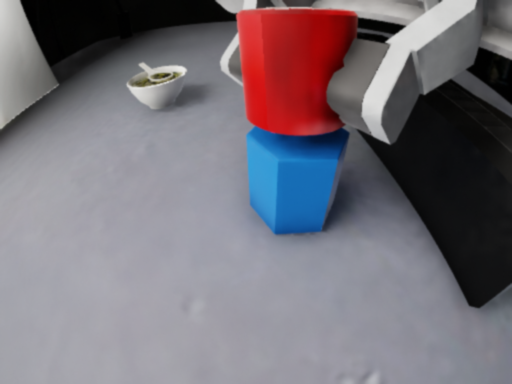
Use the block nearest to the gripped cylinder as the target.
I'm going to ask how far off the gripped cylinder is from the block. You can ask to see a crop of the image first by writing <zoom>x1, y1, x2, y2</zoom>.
<zoom>150, 0, 410, 260</zoom>
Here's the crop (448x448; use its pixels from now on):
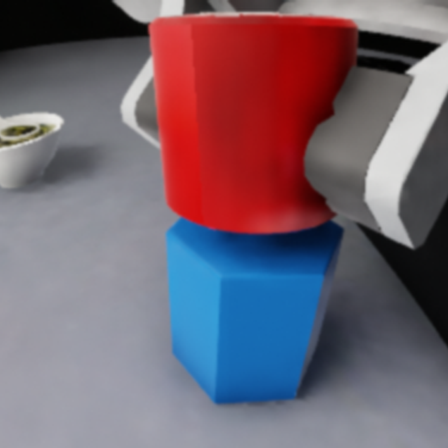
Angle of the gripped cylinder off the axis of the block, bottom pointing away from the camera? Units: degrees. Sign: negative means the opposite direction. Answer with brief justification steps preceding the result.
If it were straight, the gripped cylinder would be seen about 63° from end-on
It's seen about 66° from end-on
Its back end leans 66 - 63 = 3° away from the camera, so its bottom points toward the camera
Answer: -3
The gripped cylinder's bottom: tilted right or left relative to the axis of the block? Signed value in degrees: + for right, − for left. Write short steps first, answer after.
Bottom at [255, 194]
30 mm back along its center line: [253, 18]
If it were straight, that would be at [264, 19]
The difference has a component of 11.3 px left
At about 6.84 px/mm, that's 11.3 / 6.84 = 1.7 mm
Its back end leans asin(1.7 / 30) = 3° that way, so its bottom points right
Answer: 3
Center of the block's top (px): [258, 226]
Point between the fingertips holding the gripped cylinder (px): [240, 174]
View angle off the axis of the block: 59°
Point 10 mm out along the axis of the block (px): [262, 176]
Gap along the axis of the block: 6.1 mm
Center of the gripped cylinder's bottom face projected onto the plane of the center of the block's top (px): [252, 224]
